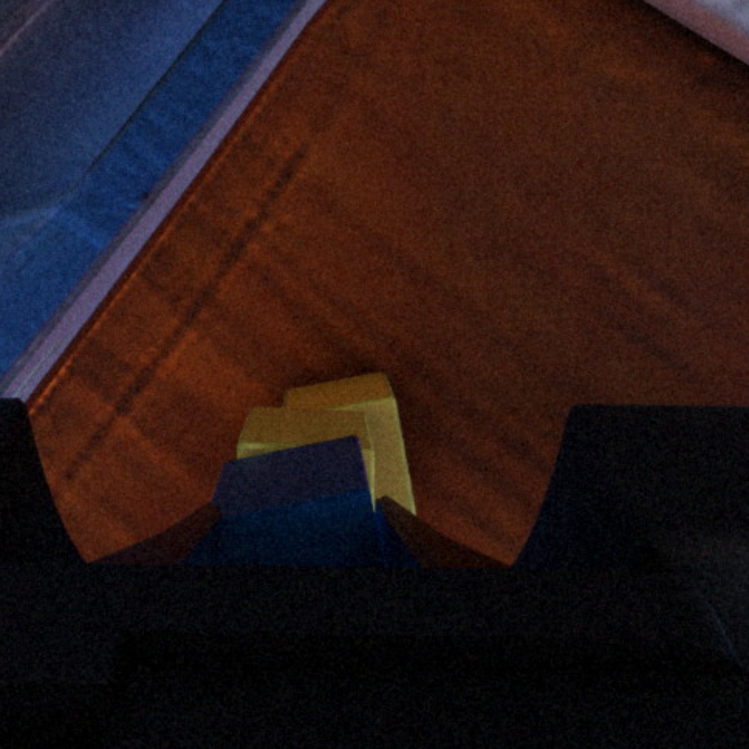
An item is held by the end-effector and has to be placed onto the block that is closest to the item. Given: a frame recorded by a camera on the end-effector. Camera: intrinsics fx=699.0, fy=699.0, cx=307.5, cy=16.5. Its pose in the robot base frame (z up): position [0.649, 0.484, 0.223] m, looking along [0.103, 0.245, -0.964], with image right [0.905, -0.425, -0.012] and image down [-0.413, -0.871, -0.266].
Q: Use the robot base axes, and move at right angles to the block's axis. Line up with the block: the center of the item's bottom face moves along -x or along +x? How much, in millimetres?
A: 0 mm
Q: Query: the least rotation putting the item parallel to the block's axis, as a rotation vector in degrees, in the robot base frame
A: [-1, 0, 0]
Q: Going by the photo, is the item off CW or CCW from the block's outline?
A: It's off 11° CCW.
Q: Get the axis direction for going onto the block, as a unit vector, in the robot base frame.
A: [0.00, 0.00, -1.00]
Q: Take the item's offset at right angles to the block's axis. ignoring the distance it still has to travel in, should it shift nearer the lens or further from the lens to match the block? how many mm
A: further from the lens, 1 mm
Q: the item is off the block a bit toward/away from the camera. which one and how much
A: toward, 1 mm
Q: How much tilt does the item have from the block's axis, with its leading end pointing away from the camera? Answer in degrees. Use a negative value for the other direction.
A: -1
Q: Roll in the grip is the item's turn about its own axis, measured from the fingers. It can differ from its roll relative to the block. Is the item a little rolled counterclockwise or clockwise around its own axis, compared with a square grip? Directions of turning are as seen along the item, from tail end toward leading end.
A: Counterclockwise
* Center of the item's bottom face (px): x=303, y=527
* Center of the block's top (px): x=304, y=529
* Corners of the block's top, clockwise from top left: x=235, y=443, x=374, y=444, x=377, y=621, x=230, y=619
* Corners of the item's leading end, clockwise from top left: x=222, y=460, x=358, y=432, x=387, y=596, x=244, y=627
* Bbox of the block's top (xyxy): [230, 443, 377, 621]
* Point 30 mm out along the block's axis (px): x=301, y=611
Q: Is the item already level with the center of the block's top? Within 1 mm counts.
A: Yes
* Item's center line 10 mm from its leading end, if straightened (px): x=302, y=550
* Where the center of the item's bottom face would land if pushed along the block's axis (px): x=303, y=526
